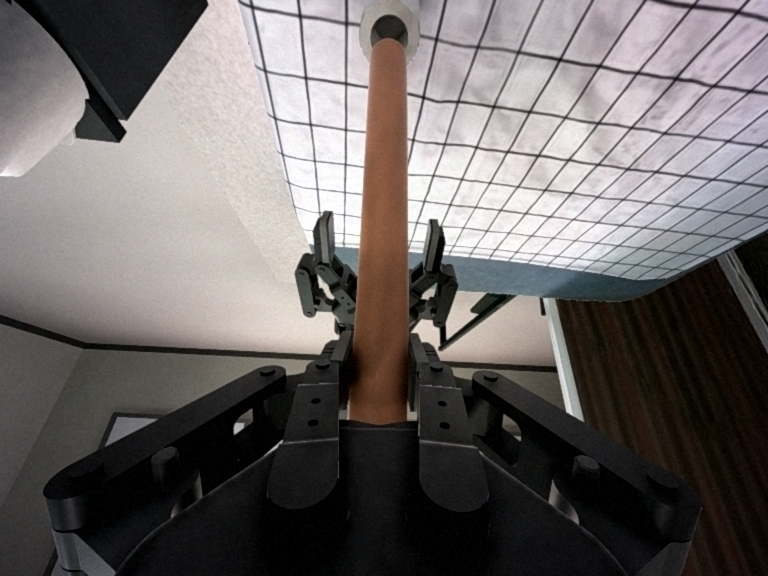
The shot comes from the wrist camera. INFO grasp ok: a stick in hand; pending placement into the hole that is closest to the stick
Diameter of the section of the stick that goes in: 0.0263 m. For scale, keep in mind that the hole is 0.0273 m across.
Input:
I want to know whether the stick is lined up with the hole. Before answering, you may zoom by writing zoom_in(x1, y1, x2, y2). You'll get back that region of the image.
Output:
zoom_in(280, 0, 460, 180)
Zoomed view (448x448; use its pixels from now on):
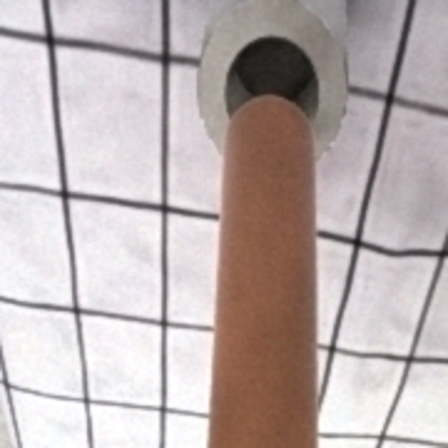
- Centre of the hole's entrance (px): x=272, y=97
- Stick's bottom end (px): x=269, y=144
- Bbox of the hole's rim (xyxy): [224, 36, 319, 151]
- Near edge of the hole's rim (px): x=276, y=35
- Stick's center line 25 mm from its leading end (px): x=267, y=207
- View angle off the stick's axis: 32°
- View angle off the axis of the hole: 22°
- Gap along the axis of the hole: 17 mm
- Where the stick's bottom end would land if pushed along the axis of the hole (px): x=271, y=113
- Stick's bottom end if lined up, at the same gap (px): x=269, y=128
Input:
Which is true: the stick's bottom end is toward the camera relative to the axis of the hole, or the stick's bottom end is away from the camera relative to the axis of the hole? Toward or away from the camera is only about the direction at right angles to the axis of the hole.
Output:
Away
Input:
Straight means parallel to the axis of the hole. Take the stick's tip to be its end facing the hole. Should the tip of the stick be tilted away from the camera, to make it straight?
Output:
Yes
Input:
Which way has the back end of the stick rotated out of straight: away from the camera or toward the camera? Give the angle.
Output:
Away from the camera, 8°
